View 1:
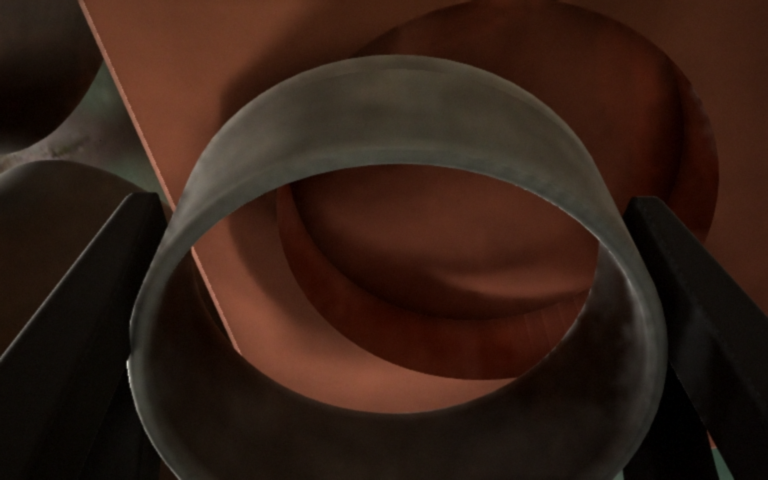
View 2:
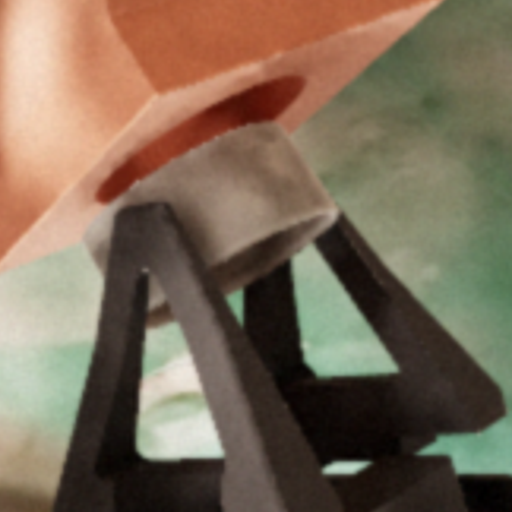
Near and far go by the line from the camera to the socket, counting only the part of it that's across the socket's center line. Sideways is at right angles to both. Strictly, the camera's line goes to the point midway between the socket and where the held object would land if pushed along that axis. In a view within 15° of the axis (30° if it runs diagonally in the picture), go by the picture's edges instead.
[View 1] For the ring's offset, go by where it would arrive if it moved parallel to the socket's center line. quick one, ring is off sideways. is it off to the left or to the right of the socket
to the left
